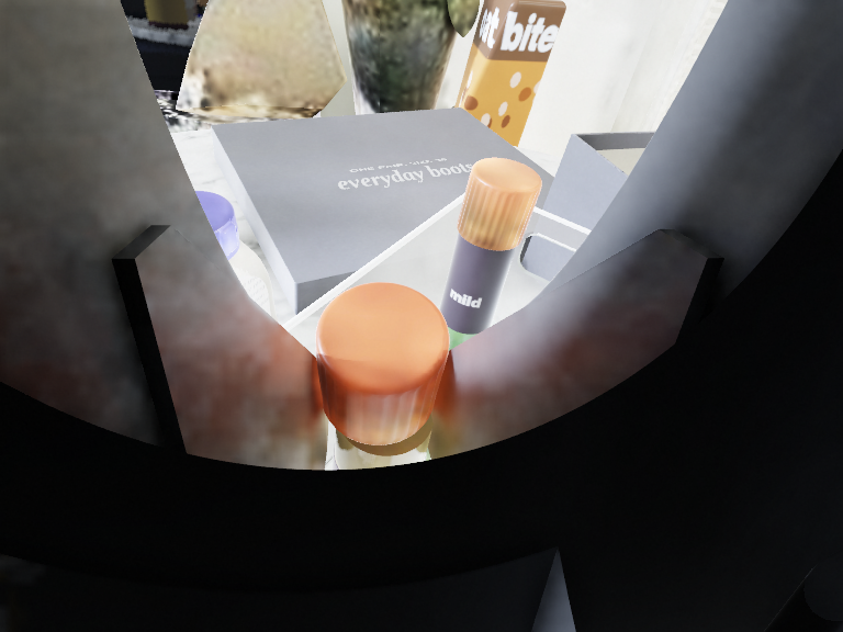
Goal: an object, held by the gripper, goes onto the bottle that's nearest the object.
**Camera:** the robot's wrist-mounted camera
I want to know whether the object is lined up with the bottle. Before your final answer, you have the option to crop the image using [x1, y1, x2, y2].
[240, 270, 500, 530]
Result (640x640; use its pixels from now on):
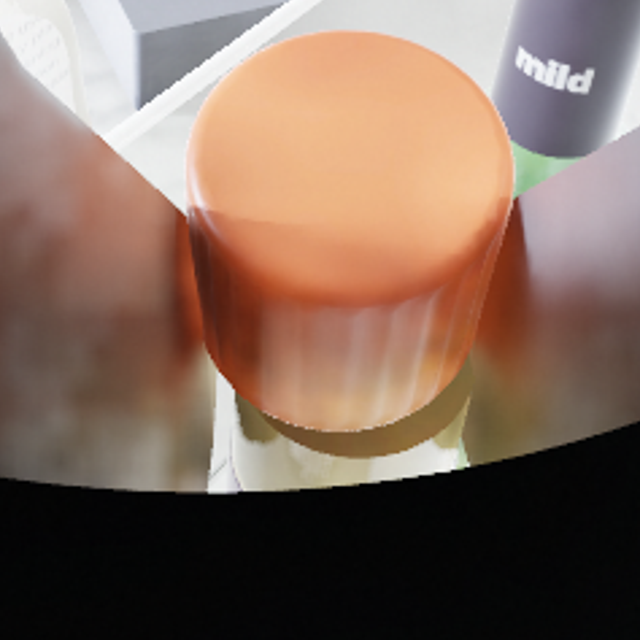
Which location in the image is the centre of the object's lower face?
(340, 297)
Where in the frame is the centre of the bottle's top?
(358, 349)
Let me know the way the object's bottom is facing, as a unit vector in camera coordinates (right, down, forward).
[-0.11, 0.59, 0.80]
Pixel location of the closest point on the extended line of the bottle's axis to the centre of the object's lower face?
(361, 323)
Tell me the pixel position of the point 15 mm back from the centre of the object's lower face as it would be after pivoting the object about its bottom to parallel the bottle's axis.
(355, 174)
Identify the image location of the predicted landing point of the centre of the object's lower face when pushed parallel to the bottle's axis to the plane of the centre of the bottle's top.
(337, 324)
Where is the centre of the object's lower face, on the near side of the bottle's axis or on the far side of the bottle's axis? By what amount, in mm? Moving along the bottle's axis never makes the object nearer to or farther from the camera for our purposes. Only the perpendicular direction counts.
2.4 mm to the far side
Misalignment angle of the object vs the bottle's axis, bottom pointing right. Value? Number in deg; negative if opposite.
0
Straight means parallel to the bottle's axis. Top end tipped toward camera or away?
toward
